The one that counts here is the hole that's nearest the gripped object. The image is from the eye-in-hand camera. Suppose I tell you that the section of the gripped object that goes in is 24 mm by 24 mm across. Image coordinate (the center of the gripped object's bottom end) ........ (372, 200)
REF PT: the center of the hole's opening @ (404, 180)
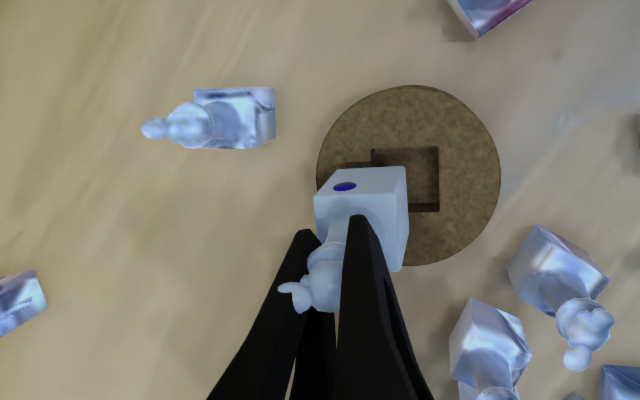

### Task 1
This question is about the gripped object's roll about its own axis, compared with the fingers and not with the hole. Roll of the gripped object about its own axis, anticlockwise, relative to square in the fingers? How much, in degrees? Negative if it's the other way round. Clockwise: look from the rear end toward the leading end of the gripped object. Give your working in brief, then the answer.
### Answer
Across its leading end, its midline runs from (339, 201) to (407, 199)
Square in the fingers, that would run from (339, 206) to (406, 194)
So it's rolled about 8° clockwise
So: -8

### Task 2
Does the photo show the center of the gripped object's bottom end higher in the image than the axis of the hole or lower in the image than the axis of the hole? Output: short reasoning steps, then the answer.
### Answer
Leading end at (372, 200), hole at (404, 180)
Gap along the axis ≈ 15.8 mm
Pushed straight in, it lands at (377, 190)
Its miss has a component of 11.7 px toward the bottom of the picture
Scale that way ≈ 2.62 px/mm
Offset = 11.7 / 2.62 = 4.5 mm
So: lower

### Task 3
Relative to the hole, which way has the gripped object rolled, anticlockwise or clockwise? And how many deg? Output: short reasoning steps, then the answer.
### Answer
Across its leading end, its midline runs from (339, 201) to (407, 199)
Matched to the hole, that would run from (339, 201) to (407, 200)
So it's rolled about 1° anticlockwise
So: 1 degree anticlockwise

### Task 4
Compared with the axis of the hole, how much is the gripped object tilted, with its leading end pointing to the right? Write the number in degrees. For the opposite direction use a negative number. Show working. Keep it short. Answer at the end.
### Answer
Leading end at (372, 200)
50 mm back along its center line: (345, 257)
If it were straight, that would be at (349, 245)
The difference has a component of 4.6 px to the left
At about 3.86 px/mm, that's 4.6 / 3.86 = 1.2 mm
Its rear end leans asin(1.2 / 50) = 1° that way, so its leading end points to the right
So: 1

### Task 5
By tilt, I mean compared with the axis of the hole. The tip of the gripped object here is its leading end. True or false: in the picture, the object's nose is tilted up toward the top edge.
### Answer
True
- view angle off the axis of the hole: 12 degrees
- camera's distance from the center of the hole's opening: 19.3 cm
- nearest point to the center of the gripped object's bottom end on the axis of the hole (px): (402, 189)
